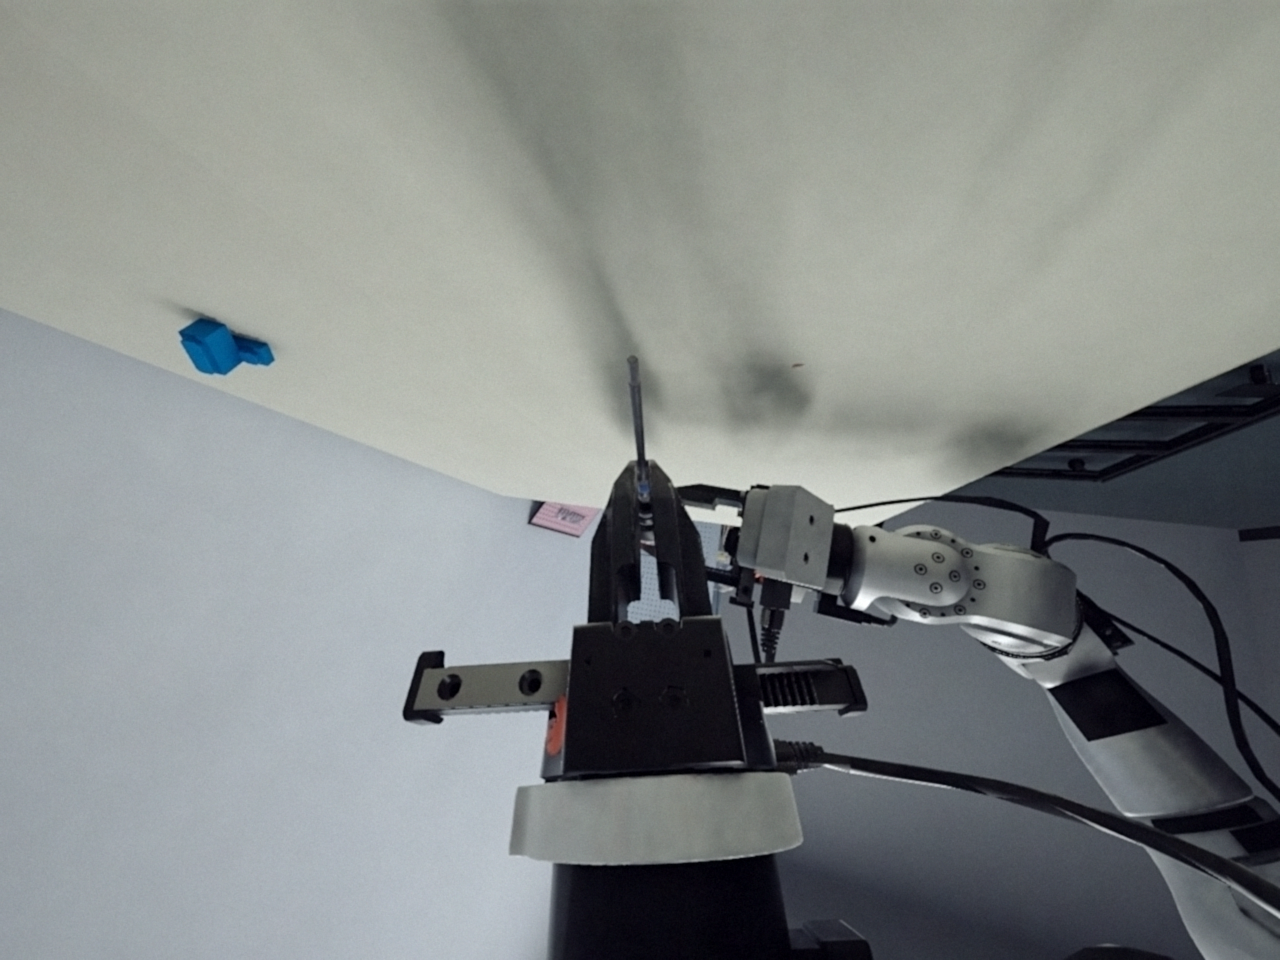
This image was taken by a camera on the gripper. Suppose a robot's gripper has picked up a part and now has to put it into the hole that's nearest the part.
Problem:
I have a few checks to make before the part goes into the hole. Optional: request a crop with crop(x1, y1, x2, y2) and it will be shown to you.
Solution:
crop(610, 440, 710, 540)
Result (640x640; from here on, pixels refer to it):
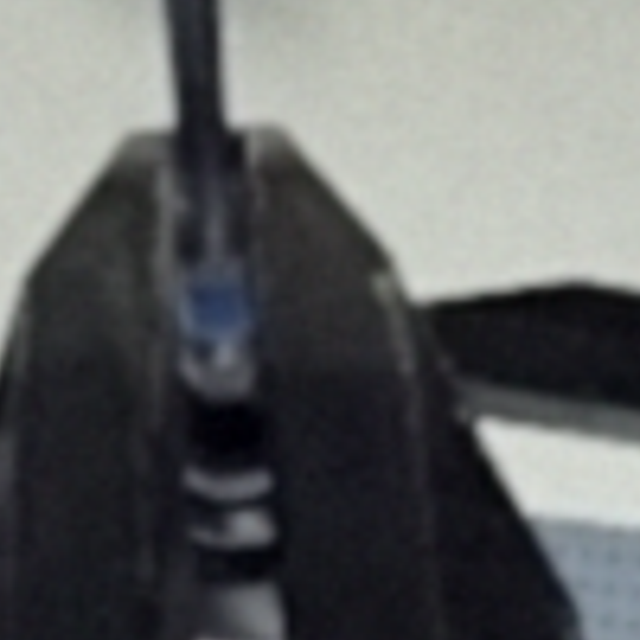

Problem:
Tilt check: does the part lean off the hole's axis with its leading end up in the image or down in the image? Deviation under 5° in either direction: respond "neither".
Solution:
down

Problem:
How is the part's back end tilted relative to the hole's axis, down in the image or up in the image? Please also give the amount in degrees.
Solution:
up, 13°

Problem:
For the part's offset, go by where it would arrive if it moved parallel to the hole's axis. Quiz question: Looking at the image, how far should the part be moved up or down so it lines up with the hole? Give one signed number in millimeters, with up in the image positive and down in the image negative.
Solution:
-4.2 mm

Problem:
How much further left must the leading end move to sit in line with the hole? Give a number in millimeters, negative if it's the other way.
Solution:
-0.4
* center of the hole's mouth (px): (228, 416)
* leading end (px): (222, 357)
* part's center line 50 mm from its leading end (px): (195, 56)
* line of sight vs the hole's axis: 7°

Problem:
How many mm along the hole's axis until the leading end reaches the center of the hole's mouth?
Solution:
Hard to tell when looking along the axis: about 0 to 18 mm. A look from the side would settle it.
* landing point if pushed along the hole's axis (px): (223, 362)
